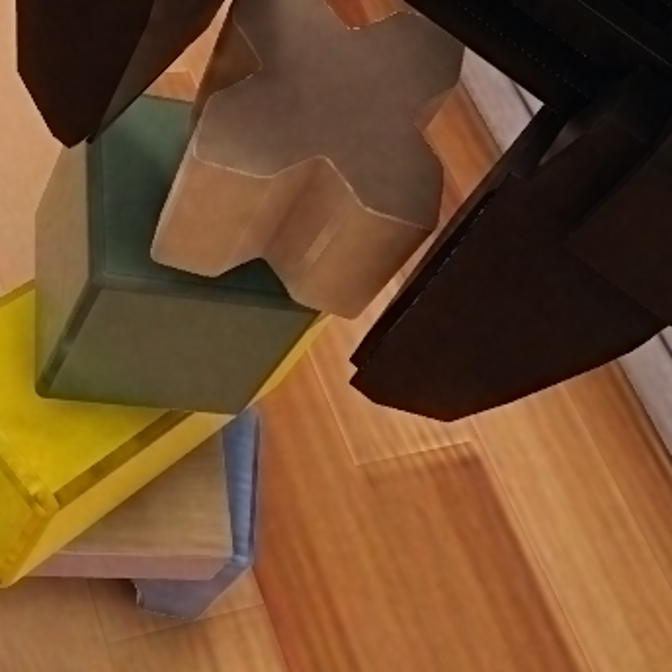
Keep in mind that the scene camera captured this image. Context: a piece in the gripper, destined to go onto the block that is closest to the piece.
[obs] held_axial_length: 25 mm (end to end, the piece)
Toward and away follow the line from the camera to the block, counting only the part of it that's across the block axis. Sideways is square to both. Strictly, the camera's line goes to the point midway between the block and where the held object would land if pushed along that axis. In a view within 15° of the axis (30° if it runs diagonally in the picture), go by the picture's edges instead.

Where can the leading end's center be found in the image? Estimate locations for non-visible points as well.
(274, 198)
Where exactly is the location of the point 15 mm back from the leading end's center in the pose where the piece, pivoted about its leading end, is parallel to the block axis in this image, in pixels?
(325, 118)
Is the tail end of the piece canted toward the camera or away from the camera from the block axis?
toward
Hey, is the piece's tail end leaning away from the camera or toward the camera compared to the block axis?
toward
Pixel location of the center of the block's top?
(205, 190)
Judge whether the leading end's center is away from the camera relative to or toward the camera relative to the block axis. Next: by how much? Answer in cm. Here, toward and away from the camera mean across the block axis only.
0.11 cm toward
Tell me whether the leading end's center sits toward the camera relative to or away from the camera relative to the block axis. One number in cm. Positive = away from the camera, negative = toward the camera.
-0.11
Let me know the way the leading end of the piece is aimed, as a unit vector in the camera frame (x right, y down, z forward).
[-0.18, 0.45, 0.88]
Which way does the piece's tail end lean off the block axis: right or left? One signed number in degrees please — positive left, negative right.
2
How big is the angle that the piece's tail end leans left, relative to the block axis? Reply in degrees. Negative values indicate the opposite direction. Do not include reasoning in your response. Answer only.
2
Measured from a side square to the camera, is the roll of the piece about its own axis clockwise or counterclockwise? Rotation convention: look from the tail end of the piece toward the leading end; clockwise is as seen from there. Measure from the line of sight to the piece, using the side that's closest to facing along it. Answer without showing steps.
counterclockwise
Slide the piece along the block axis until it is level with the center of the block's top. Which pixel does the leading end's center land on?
(255, 228)
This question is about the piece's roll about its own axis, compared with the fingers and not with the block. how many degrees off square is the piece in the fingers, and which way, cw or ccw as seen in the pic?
24° ccw
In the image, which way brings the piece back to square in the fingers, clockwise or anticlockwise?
clockwise
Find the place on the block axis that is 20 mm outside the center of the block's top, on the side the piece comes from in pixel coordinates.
(265, 84)
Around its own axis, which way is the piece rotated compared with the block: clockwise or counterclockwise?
clockwise
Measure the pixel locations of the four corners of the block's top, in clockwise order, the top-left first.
(86, 79), (300, 113), (332, 307), (93, 280)
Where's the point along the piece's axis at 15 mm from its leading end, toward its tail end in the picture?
(309, 137)
